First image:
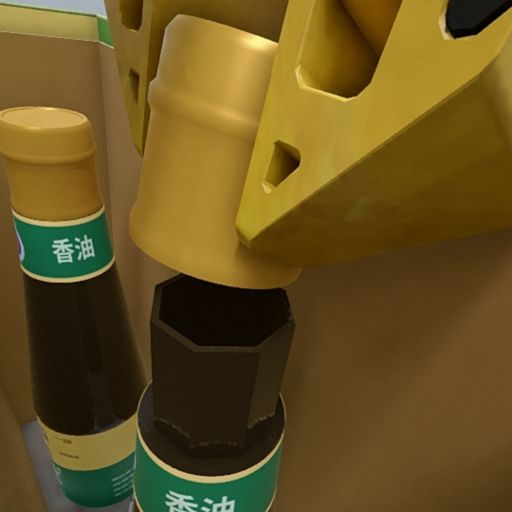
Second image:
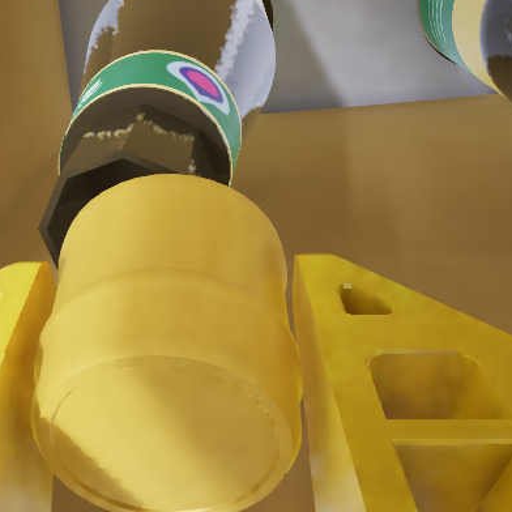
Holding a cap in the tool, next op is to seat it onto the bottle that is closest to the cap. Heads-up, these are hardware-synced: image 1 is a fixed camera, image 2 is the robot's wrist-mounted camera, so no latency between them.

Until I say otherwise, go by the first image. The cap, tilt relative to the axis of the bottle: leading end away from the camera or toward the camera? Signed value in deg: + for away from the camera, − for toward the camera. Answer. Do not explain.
-9

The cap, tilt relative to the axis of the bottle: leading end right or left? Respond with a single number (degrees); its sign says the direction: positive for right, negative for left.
-10

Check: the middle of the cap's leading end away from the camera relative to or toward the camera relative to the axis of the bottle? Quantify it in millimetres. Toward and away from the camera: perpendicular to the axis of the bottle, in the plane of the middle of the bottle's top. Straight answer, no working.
Away, 8 mm
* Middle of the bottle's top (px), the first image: (224, 303)
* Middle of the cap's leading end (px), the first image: (218, 246)
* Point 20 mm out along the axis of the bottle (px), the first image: (233, 205)
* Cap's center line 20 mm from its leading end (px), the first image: (246, 141)
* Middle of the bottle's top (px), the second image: (122, 233)
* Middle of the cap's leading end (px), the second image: (170, 268)
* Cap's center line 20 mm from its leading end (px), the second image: (166, 361)
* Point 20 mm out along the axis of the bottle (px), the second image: (103, 288)
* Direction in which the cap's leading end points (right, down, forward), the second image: [0.12, -0.58, 0.81]
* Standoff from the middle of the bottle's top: 8 mm
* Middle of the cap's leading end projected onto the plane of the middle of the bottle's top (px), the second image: (174, 248)
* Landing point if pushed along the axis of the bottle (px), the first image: (215, 278)
